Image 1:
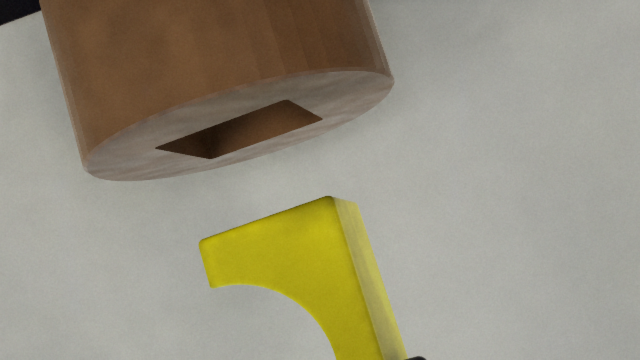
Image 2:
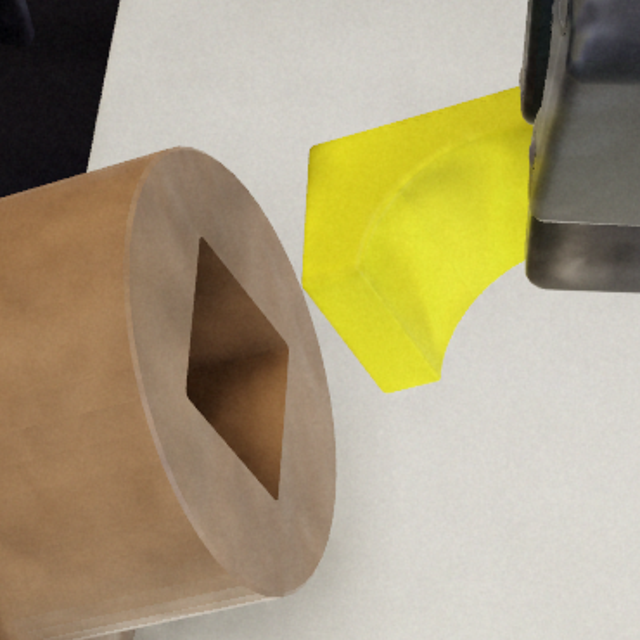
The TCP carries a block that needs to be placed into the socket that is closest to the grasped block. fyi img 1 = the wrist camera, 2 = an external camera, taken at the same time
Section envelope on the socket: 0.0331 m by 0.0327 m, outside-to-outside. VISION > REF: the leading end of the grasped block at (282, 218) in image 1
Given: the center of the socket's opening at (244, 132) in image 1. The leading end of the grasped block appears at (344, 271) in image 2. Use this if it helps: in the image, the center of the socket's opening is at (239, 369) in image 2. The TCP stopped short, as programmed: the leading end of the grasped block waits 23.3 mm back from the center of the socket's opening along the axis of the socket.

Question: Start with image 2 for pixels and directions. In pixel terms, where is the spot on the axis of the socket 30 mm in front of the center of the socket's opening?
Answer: (408, 327)

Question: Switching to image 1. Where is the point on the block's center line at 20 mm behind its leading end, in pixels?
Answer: (309, 306)

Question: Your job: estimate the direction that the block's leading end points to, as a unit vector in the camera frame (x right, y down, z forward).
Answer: [-0.30, -0.94, 0.14]

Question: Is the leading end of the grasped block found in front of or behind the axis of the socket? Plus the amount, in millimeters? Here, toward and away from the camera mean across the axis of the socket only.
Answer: in front, 11 mm

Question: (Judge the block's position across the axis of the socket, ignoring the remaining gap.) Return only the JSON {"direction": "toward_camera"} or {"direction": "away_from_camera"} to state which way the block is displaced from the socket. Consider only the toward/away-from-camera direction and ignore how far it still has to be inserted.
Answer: {"direction": "toward_camera"}

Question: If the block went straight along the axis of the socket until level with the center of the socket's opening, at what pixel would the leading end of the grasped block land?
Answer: (252, 119)

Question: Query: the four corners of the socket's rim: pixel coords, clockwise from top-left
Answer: (152, 148), (287, 98), (324, 119), (211, 159)

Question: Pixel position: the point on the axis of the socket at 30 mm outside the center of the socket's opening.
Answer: (280, 252)

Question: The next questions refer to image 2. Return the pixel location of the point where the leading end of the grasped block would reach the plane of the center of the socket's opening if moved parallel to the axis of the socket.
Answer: (213, 306)

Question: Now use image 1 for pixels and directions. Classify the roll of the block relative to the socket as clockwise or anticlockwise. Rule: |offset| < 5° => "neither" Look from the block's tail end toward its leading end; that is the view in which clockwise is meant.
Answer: neither

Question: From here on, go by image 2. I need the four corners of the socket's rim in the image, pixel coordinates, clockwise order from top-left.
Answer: (200, 232), (289, 346), (279, 505), (185, 395)
